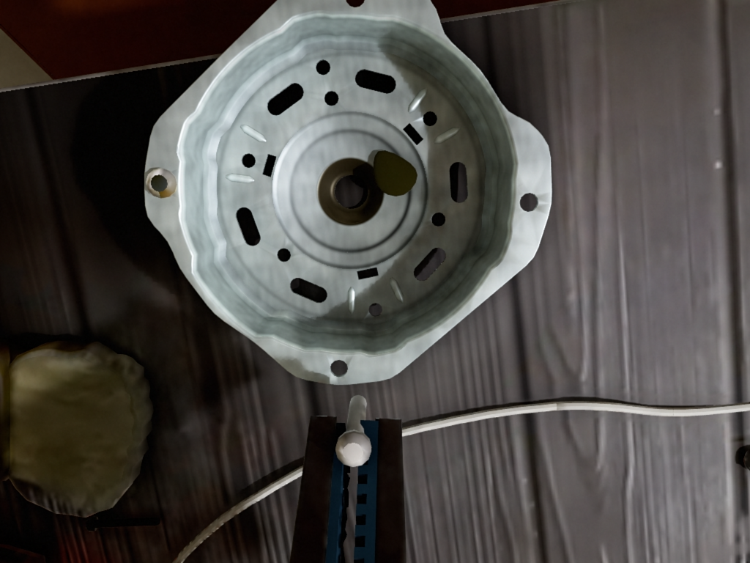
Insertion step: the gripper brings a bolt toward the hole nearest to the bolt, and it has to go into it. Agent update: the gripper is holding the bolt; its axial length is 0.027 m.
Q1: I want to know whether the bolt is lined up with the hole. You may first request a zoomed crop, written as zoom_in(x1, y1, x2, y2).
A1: zoom_in(280, 340, 430, 490)
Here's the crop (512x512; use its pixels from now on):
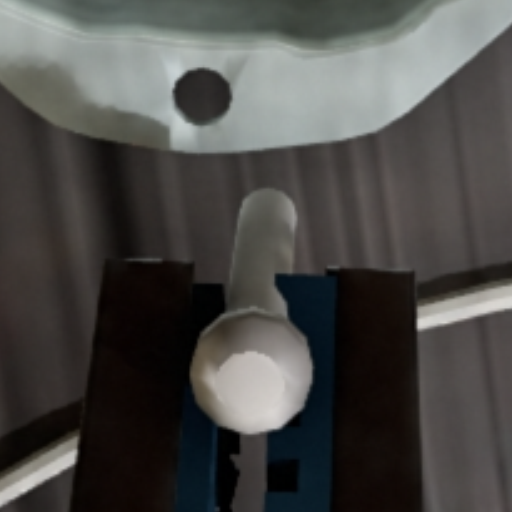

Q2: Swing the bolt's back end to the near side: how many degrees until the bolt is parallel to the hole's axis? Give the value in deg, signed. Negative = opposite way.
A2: 0

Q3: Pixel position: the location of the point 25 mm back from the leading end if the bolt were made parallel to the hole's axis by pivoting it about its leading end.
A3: x=256, y=368

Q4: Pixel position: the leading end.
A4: x=267, y=212

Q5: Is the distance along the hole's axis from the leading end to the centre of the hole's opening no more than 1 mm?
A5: No

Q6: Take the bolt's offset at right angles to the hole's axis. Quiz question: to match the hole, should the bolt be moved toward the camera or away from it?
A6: Toward it

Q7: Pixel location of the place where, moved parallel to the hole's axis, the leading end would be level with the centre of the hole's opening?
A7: x=271, y=169

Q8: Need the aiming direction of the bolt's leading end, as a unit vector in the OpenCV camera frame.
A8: [0.01, -0.16, 0.99]

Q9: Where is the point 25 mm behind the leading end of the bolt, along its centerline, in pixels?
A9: x=252, y=366

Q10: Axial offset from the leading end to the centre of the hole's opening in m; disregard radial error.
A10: 0.0088 m

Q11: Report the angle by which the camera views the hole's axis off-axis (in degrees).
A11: 19 degrees

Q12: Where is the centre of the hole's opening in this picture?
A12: x=201, y=97
